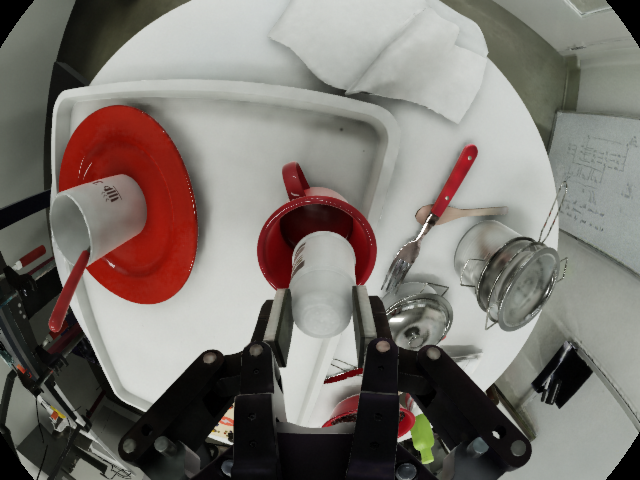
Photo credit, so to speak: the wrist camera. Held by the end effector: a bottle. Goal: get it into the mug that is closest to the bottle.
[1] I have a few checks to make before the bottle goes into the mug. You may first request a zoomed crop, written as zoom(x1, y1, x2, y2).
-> zoom(190, 160, 420, 390)
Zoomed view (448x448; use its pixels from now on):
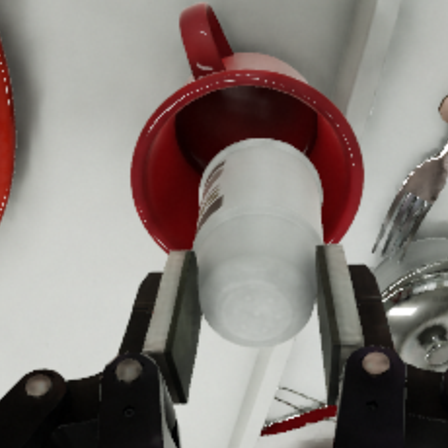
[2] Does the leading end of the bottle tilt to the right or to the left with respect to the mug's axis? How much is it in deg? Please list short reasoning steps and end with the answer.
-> Leading end at [260, 196]
50 mm back along its center line: [258, 269]
If it were straight, that would be at [261, 274]
The difference has a component of 3.3 px to the left
At about 3.54 px/mm, that's 3.3 / 3.54 = 0.9 mm
Its back end leans asin(0.9 / 50) = 1° that way, so its leading end points to the right
Final answer: Right, 1°
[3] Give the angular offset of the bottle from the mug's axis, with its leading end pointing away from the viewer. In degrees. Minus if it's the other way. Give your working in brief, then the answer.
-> Leading end at [260, 196]
50 mm back along its center line: [258, 269]
If it were straight, that would be at [261, 274]
The difference has a component of 4.4 px toward the viewer
At about 2.88 px/mm, that's 4.4 / 2.88 = 1.5 mm
Its back end leans asin(1.5 / 50) = 2° that way, so its leading end points away from the viewer
Final answer: +2
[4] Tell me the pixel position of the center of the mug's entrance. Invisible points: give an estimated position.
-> [248, 189]
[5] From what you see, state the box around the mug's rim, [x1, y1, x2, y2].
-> [144, 85, 352, 275]
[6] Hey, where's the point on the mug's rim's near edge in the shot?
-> [249, 85]
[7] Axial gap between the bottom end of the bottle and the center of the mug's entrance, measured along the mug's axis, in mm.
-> 6.6 mm
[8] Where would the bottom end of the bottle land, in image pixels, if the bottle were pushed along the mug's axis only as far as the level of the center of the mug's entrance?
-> [260, 188]
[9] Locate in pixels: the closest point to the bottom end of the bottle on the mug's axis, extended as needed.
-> [247, 196]
